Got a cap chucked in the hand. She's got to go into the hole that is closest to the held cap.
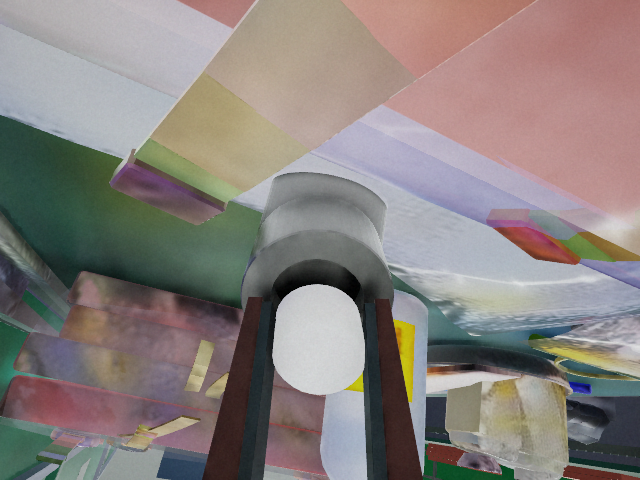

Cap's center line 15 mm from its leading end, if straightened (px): [317, 351]
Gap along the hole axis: 2.0 mm
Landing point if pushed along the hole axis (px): [317, 317]
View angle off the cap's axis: 35.5 degrees
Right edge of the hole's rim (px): [364, 300]
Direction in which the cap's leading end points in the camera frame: [0.02, -0.41, 0.91]
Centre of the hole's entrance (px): [317, 300]
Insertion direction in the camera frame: [0.00, -0.43, 0.90]
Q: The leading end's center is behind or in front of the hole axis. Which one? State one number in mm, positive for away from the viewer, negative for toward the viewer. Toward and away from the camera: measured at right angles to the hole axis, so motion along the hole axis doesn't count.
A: +6.8
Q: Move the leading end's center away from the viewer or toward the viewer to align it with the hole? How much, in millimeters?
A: Toward, 6.8 mm
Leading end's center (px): [317, 321]
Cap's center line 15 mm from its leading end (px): [316, 350]
